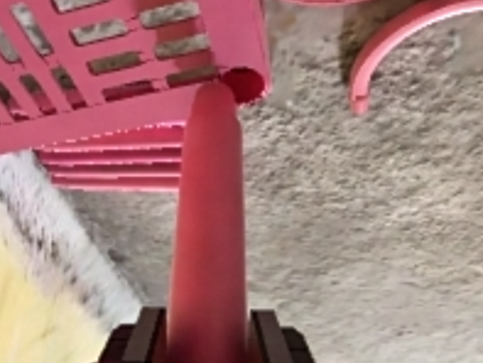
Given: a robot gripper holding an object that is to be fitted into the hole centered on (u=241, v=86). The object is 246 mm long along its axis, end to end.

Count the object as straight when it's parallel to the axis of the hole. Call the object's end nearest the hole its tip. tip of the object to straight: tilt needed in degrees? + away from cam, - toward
-9°
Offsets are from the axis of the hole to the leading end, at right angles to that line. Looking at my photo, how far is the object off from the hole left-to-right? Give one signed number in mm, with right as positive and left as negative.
-12 mm
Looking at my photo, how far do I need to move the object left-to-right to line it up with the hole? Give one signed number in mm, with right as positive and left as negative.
+12 mm
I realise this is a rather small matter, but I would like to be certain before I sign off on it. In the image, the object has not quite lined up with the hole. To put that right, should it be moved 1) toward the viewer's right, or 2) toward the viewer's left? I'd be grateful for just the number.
1
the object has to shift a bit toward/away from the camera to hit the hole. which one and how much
toward, 3 mm
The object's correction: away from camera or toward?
Toward the camera.
